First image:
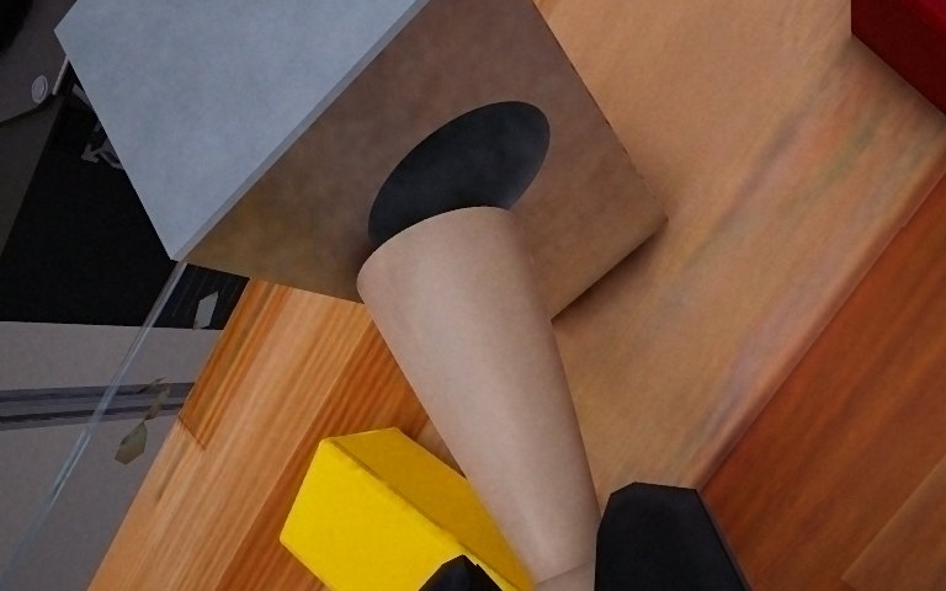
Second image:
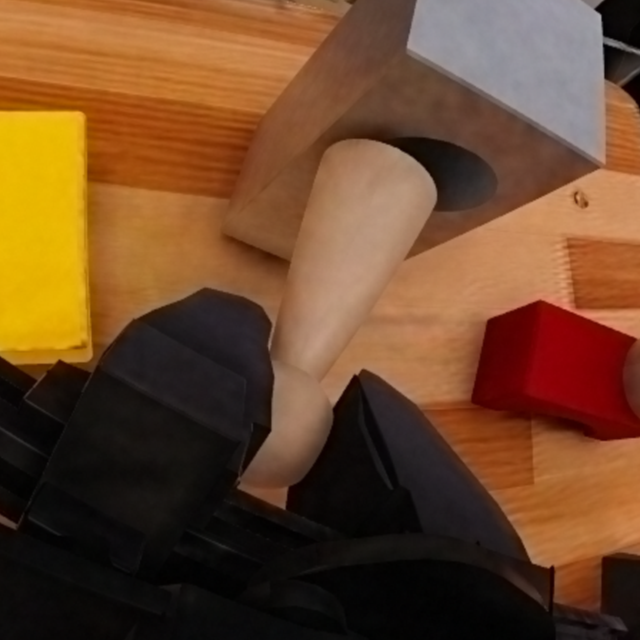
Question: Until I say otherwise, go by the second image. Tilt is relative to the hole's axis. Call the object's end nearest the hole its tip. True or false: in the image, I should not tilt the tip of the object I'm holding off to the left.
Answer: False
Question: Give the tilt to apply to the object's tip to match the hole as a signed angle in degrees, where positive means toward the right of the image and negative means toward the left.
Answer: -8°
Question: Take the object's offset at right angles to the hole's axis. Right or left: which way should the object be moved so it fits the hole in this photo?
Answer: right
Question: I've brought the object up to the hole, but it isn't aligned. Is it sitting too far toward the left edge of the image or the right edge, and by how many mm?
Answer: The left edge, 9.4 mm
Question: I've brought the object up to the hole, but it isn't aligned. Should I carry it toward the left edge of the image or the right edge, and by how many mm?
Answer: The right edge, 9.4 mm
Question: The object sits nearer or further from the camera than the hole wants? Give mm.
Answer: Nearer, 1.1 mm.
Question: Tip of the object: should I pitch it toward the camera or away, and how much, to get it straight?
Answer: Toward, 8°
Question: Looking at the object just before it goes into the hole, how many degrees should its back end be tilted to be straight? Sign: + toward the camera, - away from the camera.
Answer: -8°
